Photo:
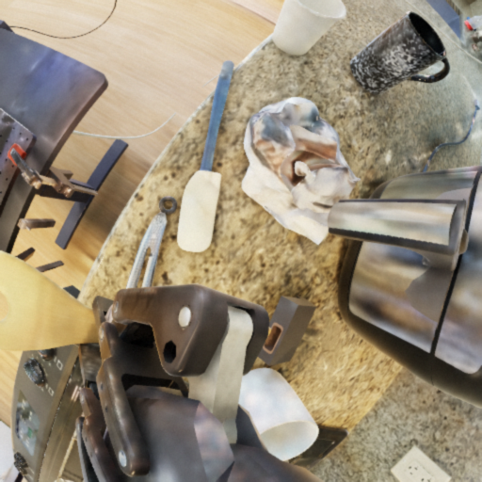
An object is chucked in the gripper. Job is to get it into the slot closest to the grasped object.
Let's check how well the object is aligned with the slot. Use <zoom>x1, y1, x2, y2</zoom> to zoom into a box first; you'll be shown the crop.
<zoom>220, 300, 320, 400</zoom>
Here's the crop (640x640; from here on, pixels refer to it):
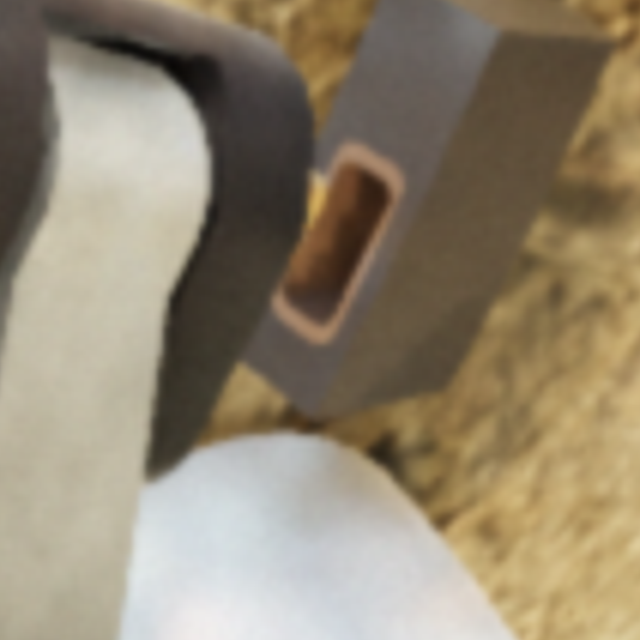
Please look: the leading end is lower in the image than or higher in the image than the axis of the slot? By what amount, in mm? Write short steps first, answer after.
Leading end at (291, 230), slot at (335, 244)
Gap along the axis ≈ 9.9 mm
Pushed straight in, it lands at (323, 228)
Its miss has a component of 16.7 px up in the image
Scale that way ≈ 5.19 px/mm
Offset = 16.7 / 5.19 = 3.2 mm
=> 3.2 mm higher
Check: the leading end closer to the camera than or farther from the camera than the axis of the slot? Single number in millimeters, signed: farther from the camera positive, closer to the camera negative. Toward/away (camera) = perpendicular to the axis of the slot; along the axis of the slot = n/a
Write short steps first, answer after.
Leading end at (291, 230), slot at (335, 244)
Gap along the axis ≈ 9.9 mm
Pushed straight in, it lands at (323, 228)
Its miss has a component of 11.0 px farther from the camera
Scale that way ≈ 4.3 px/mm
Offset = 11.0 / 4.3 = 2.6 mm
=> 2.6
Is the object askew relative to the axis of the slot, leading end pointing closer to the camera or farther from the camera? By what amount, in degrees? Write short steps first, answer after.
If it were straight, the object would be seen about 38° from end-on
It's seen about 32° from end-on
Its tail end leans 38 - 32 = 6° closer to the camera, so its leading end points farther from the camera
=> 6 degrees farther
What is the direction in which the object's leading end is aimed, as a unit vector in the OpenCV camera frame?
[0.61, 0.30, 0.73]
